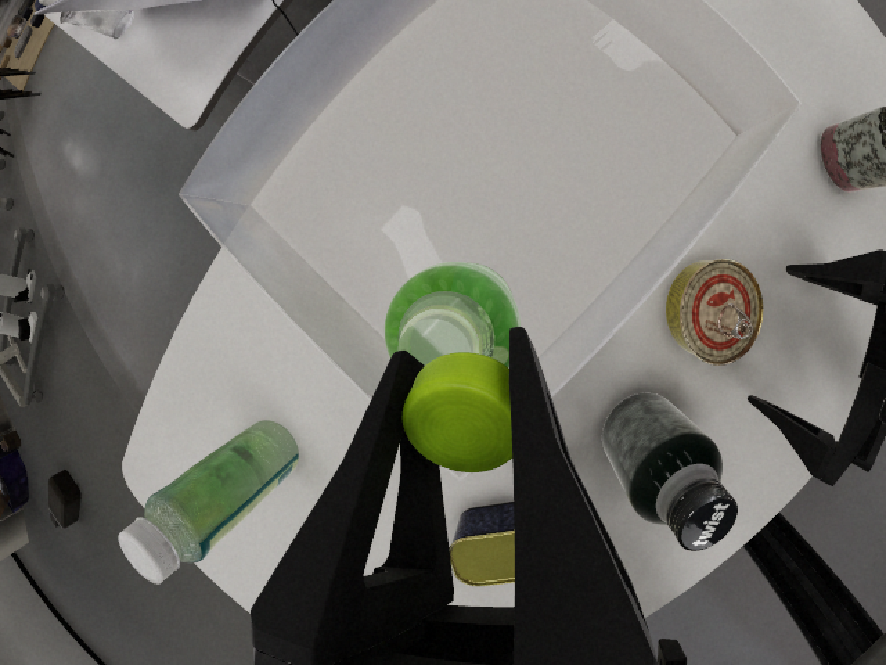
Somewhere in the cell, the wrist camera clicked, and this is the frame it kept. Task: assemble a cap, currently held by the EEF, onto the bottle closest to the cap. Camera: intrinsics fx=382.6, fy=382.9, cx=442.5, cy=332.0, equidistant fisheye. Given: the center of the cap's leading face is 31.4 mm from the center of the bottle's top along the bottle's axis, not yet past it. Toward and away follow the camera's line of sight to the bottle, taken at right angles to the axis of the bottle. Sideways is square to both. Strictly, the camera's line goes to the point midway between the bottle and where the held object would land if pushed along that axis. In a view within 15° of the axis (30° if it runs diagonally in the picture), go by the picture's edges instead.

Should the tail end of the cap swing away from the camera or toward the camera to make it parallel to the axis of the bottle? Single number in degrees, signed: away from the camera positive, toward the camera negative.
-19
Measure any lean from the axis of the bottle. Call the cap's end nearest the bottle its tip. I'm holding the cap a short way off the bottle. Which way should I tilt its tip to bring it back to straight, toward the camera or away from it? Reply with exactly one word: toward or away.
away
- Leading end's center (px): (469,402)
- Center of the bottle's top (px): (433,356)
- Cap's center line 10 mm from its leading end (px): (461,428)
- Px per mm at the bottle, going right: 3.0
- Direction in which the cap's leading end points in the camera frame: [0.24, -0.46, 0.86]
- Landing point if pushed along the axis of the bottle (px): (477,370)
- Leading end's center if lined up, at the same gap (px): (412,384)
